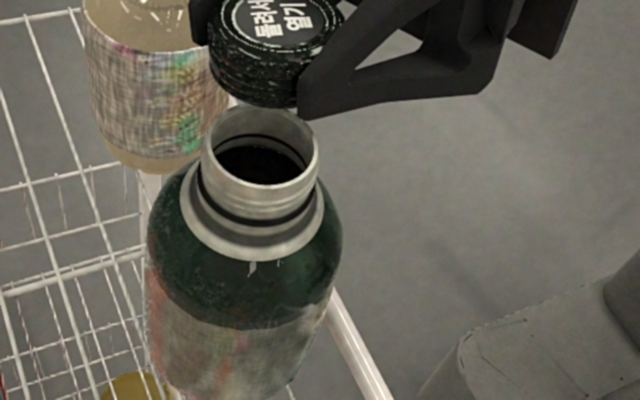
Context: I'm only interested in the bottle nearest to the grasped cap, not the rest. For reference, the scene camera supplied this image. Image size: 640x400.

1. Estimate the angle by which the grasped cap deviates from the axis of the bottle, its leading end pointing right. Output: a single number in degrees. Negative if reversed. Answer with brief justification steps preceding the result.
Leading end at [276, 65]
10 mm back along its center line: [278, 36]
If it were straight, that would be at [281, 38]
The difference has a component of 3.7 px left
At about 3.69 px/mm, that's 3.7 / 3.69 = 1.0 mm
Its top leans asin(1.0 / 10) = 6° that way, so its leading end points right
Answer: 6
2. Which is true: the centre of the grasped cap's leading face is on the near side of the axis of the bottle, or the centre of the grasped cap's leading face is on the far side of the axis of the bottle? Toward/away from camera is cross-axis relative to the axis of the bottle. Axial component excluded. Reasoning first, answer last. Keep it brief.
Leading end at [276, 65], bottle at [263, 143]
Gap along the axis ≈ 12.2 mm
Pushed straight on, it lands at [270, 95]
Its miss has a component of 48.1 px to the far side
Scale that way ≈ 2.55 px/mm
Offset = 48.1 / 2.55 = 18.9 mm
Answer: Far side
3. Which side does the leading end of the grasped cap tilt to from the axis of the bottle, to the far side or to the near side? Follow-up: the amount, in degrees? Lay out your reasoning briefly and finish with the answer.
If it were straight, the grasped cap would be seen about 47° from end-on
It's seen about 52° from end-on
Its top leans 52 - 47 = 5° to the far side, so its leading end points to the near side
Answer: Near side, 5°
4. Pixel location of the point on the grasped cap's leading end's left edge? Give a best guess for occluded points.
[209, 57]
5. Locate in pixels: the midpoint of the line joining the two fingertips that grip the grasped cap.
[245, 62]
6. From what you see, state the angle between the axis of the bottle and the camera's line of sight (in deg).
41°
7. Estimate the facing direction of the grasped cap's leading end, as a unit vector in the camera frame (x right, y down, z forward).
[-0.09, 0.66, 0.74]
